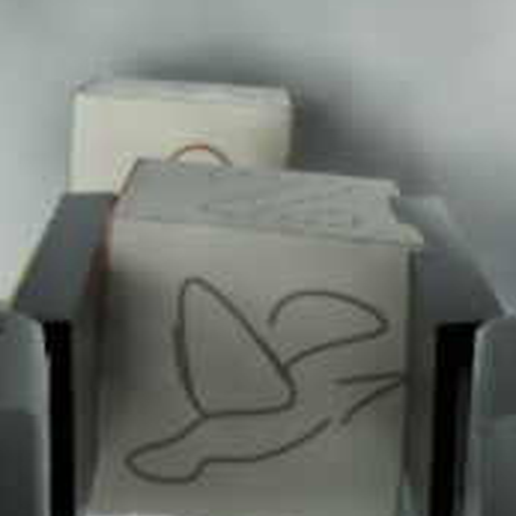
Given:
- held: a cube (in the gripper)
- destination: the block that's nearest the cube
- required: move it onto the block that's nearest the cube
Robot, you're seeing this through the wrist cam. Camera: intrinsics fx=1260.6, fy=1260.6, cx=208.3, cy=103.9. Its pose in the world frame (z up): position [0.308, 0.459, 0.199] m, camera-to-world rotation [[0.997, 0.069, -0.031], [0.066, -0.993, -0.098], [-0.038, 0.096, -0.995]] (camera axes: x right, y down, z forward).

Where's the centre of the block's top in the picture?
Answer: (176, 207)
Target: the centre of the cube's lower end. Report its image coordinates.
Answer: (256, 290)
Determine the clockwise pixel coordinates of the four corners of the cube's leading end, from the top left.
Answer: (138, 155), (399, 180), (371, 422), (118, 396)
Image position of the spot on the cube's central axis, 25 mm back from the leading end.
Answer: (254, 364)
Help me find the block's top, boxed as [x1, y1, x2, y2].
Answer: [58, 90, 297, 323]
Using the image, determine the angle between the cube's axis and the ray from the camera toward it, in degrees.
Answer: 17°
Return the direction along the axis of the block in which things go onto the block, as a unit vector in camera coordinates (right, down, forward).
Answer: [0.04, -0.10, 0.99]
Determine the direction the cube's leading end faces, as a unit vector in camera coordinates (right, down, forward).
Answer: [0.04, -0.14, 0.99]
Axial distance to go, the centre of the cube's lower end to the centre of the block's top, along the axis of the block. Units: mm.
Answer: Hard to tell when looking along the axis: about 9 to 27 mm. A side view would help.
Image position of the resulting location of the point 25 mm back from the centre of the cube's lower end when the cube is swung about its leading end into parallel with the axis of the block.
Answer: (256, 352)
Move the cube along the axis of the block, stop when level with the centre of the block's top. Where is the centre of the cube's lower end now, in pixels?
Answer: (256, 249)
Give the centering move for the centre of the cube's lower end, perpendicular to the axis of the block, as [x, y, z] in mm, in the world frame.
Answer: [-11.2, 5.0, 0.0]
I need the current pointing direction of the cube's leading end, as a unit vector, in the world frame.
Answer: [0.00, 0.05, -1.00]
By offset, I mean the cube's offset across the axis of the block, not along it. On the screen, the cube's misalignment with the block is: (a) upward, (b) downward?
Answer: (b) downward
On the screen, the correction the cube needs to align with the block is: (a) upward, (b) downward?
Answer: (a) upward
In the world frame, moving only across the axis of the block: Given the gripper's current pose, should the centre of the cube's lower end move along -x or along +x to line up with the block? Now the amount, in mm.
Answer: -x, 11 mm
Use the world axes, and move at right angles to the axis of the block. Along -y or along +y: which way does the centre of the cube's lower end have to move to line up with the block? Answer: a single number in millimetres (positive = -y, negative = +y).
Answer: -5
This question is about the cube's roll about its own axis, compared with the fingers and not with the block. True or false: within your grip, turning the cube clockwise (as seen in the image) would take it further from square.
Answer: True
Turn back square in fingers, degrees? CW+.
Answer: -5°
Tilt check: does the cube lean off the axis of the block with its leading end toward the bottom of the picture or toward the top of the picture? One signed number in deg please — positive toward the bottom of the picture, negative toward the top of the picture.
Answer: -3
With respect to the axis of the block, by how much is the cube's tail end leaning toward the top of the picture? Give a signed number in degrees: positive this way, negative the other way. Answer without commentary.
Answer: -3
